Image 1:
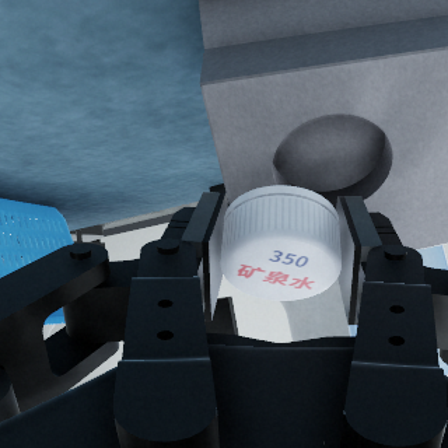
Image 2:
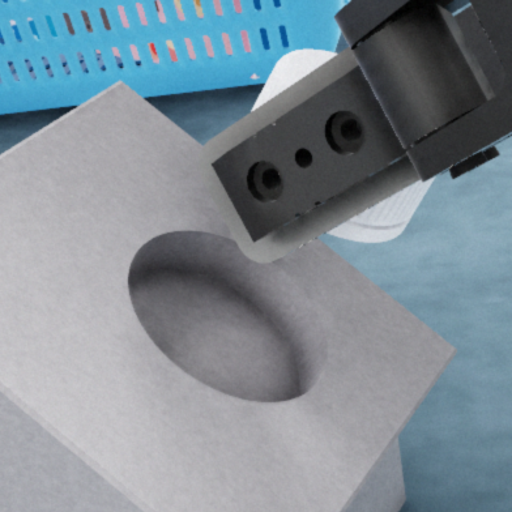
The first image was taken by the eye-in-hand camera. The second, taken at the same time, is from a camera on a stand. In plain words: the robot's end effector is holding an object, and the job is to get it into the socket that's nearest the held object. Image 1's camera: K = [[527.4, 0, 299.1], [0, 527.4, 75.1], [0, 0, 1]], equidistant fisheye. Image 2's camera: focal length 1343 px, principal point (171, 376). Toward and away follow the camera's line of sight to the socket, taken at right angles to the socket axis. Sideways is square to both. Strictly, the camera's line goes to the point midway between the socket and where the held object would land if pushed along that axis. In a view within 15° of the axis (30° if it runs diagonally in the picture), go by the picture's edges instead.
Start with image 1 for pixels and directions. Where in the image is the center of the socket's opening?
(333, 165)
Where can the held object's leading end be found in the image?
(281, 224)
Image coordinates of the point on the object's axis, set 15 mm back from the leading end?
(280, 266)
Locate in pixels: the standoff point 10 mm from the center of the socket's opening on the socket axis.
(338, 185)
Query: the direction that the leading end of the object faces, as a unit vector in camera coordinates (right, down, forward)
[-0.01, -0.56, 0.83]
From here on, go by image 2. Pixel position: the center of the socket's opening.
(230, 312)
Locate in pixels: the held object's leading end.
(320, 182)
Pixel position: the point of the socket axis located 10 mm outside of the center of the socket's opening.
(256, 274)
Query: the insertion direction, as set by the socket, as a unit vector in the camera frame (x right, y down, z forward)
[-0.42, 0.61, 0.67]
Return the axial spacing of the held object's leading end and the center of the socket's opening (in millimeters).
20 mm
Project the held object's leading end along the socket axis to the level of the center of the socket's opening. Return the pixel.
(265, 260)
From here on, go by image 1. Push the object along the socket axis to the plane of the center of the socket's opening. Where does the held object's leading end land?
(276, 179)
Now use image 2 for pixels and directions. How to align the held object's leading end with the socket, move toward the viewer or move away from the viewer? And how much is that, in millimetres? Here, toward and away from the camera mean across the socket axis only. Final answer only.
Toward, 18 mm
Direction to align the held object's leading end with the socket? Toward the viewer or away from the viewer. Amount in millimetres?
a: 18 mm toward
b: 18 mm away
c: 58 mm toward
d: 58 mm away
a
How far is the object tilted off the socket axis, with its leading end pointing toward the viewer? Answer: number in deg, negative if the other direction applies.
+6.4
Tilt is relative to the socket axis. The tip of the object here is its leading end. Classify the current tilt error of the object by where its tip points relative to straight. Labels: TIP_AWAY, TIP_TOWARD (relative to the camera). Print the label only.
TIP_TOWARD
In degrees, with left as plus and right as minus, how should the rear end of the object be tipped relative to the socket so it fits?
-4.9°
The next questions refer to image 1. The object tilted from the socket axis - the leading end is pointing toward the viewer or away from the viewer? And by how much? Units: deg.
Toward, 5.4 degrees
